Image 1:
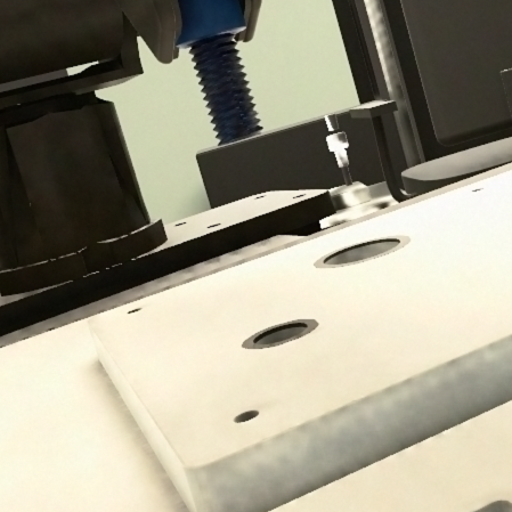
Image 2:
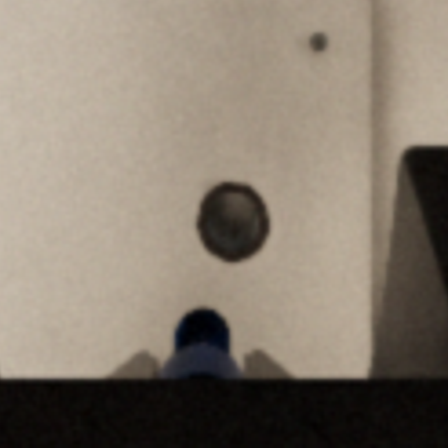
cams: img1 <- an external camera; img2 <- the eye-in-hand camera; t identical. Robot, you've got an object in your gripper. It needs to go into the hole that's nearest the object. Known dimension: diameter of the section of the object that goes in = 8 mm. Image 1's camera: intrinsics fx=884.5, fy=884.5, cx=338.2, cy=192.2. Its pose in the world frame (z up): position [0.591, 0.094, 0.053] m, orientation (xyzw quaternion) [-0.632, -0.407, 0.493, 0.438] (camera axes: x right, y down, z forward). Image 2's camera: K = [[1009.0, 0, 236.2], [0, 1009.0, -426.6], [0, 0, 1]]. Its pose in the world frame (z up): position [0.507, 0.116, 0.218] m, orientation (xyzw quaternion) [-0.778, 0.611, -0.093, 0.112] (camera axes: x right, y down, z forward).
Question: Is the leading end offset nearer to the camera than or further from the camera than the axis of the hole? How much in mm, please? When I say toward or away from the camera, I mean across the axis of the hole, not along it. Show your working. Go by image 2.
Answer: Image 2: leading end at x=202, y=338, hole at x=233, y=221
Image 1: leading end at x=241, y=139, hole at x=280, y=333
Let g be the gap along the axis, d the offset away from image 2's camera, and s the offset to the right in image 2
s ≈ -4.5 mm
In image 2 it looks 14.1 mm out along the axis: 0.28 g + 0.96 d + 0.04 s = 14.1
In image 1 it looks 32.2 mm out along the axis: 0.97 g + 0.25 d - 0.07 s = 32.2
Solving: g = 31.4 mm, d = 5.7 mm
So: 5.7 mm further

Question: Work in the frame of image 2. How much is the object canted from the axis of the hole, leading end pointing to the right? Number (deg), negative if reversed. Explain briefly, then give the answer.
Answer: Leading end at x=202, y=338
10 mm back along its center line: x=201, y=372
If it were straight, that would be at x=200, y=370
The difference has a component of 0.8 px to the right
At about 7.41 px/mm, that's 0.8 / 7.41 = 0.1 mm
Its tail end leans asin(0.1 / 10) = 1° that way, so its leading end points to the left
So: -1
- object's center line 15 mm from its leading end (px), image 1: x=214, y=51
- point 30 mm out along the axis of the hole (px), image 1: x=228, y=155
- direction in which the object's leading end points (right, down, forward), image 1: [0.28, 0.95, 0.11]
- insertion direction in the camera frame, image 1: [0.27, 0.96, 0.13]
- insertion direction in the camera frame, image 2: [-0.01, 0.29, 0.96]
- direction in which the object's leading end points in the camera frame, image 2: [-0.02, 0.27, 0.96]
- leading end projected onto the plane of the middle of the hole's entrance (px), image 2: x=206, y=259
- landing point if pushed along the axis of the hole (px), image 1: x=293, y=318
